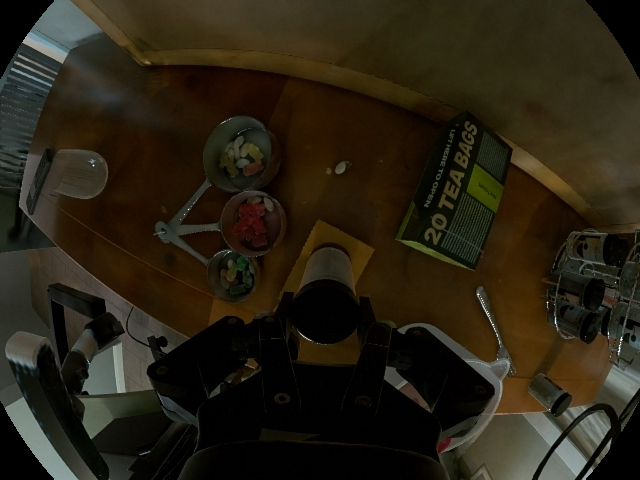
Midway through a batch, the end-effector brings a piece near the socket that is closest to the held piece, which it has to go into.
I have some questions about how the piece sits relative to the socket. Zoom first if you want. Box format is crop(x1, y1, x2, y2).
crop(250, 230, 400, 380)
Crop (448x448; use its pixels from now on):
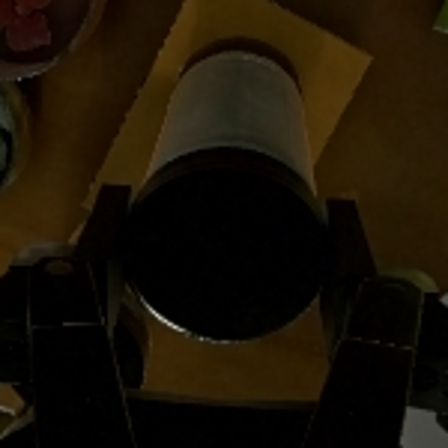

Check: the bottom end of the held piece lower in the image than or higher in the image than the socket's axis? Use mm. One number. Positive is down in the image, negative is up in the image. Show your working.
Leading end at [236, 114], socket at [238, 103]
Gap along the axis ≈ 7.7 mm
Pushed straight in, it lands at [236, 110]
Its miss has a component of 7.1 px down in the image
Scale that way ≈ 2.94 px/mm
Offset = 7.1 / 2.94 = 2.4 mm
=> 2.4

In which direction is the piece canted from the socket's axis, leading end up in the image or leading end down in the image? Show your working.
Leading end at [236, 114]
50 mm back along its center line: [231, 182]
If it were straight, that would be at [233, 147]
The difference has a component of 36.3 px down in the image
At about 3.71 px/mm, that's 36.3 / 3.71 = 9.8 mm
Its back end leans asin(9.8 / 50) = 11° that way, so its leading end points up in the image
=> up

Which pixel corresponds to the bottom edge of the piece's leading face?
[236, 173]

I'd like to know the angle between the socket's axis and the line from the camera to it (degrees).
9°
